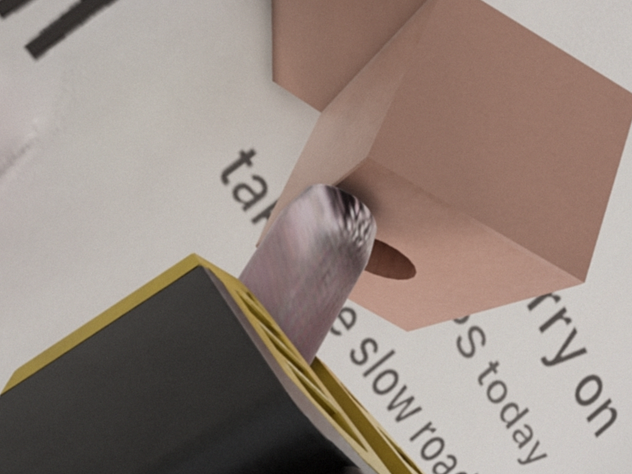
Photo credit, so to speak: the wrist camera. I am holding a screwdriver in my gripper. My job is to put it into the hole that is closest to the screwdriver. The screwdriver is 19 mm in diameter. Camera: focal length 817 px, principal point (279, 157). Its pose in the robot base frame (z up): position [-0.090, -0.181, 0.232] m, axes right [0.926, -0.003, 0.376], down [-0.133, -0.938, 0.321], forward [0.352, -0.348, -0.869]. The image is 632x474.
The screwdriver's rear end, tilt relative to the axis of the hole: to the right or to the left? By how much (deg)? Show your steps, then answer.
Leading end at (343, 204)
20 mm back along its center line: (293, 287)
If it were straight, that would be at (302, 295)
The difference has a component of 11.0 px to the left
At about 5.42 px/mm, that's 11.0 / 5.42 = 2.0 mm
Its rear end leans asin(2.0 / 20) = 6° that way, so its leading end points to the right
Final answer: Left, 6°
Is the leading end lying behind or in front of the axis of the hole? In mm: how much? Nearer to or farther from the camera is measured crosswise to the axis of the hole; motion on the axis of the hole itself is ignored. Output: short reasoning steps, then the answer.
Leading end at (343, 204), hole at (371, 256)
Gap along the axis ≈ 0.9 mm
Pushed straight in, it lands at (345, 201)
Its miss has a component of 39.3 px toward the viewer
Scale that way ≈ 1.83 px/mm
Offset = 39.3 / 1.83 = 21.5 mm
Final answer: In front, 21.5 mm
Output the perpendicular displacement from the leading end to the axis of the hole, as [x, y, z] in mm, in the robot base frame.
[11.4, -18.5, -8.9]
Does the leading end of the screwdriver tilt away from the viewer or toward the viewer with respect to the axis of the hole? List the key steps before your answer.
Leading end at (343, 204)
20 mm back along its center line: (293, 287)
If it were straight, that would be at (302, 295)
The difference has a component of 2.5 px toward the viewer
At about 1.59 px/mm, that's 2.5 / 1.59 = 1.6 mm
Its rear end leans asin(1.6 / 20) = 5° that way, so its leading end points away from the viewer
Final answer: Away
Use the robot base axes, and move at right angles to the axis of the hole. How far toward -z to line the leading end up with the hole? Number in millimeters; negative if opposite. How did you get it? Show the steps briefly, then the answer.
Move to the right ≈ 9.5 mm, along [0.75, -0.33, 0.58]
Move away from the viewer ≈ 21.4 mm, along [0.20, -0.71, -0.67]
z: 9.5 × 0.58 + 21.4 × -0.67 = -8.8 mm
Final answer: 8.8
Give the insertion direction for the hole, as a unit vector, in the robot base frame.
[0.64, 0.62, -0.47]
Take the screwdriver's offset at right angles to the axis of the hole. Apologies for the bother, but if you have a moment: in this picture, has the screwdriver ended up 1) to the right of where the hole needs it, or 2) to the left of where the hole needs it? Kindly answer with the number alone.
2
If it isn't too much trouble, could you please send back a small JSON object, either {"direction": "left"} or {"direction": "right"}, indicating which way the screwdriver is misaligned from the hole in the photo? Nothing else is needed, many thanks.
{"direction": "left"}
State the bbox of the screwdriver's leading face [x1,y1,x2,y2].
[308, 178, 379, 230]
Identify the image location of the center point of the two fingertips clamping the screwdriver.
(248, 335)
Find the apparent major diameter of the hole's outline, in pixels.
95 px
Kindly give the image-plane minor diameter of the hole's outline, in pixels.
34 px
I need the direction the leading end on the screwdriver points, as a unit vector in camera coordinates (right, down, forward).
[0.49, -0.73, 0.47]
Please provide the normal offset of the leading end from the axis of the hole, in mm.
23.5 mm
